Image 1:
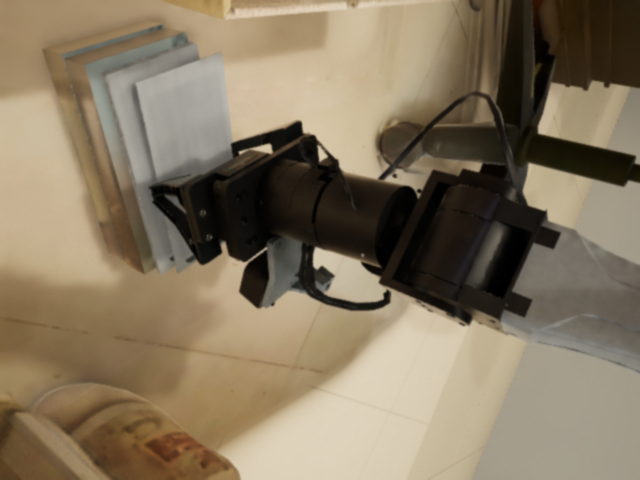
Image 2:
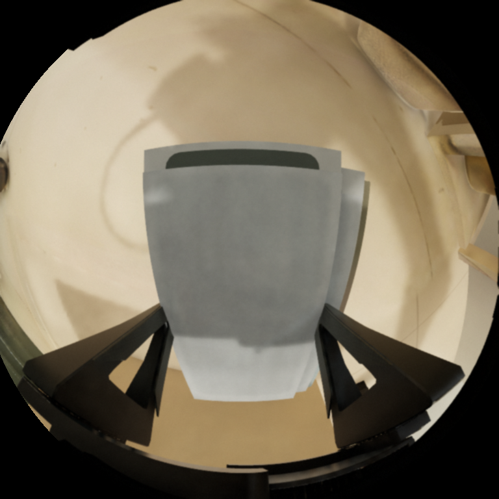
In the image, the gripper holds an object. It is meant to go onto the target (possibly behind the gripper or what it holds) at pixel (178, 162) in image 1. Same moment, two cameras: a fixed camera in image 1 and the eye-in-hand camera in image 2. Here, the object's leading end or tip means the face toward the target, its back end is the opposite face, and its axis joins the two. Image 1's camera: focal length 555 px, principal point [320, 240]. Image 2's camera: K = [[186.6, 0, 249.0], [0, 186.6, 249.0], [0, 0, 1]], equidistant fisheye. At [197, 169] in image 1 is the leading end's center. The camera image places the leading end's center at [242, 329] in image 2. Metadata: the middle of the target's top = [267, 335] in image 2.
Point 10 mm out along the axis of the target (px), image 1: [186, 165]
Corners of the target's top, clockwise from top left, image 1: [106, 75], [198, 42], [230, 225], [161, 270]
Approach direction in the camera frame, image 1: [-0.79, -0.32, 0.52]
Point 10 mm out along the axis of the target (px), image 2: [268, 348]
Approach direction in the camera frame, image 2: [-0.02, -0.35, 0.94]
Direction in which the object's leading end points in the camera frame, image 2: [-0.03, -0.32, 0.95]
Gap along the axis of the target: 5 mm
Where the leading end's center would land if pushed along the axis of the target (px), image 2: [242, 323]
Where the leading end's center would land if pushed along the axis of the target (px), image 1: [193, 167]
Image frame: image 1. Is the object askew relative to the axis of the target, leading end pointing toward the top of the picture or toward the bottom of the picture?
Up
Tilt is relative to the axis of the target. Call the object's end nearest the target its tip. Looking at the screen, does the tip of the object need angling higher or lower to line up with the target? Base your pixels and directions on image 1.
Lower
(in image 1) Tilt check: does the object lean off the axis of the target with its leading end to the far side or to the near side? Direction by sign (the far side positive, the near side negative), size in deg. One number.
-0.8
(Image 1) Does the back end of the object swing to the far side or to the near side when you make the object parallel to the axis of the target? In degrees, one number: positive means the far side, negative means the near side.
-0.8
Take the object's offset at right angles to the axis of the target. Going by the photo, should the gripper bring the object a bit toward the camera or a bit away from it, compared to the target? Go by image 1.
A bit toward the camera, 18 mm.
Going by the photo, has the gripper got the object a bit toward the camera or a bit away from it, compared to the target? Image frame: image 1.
A bit away from the camera, 18 mm.
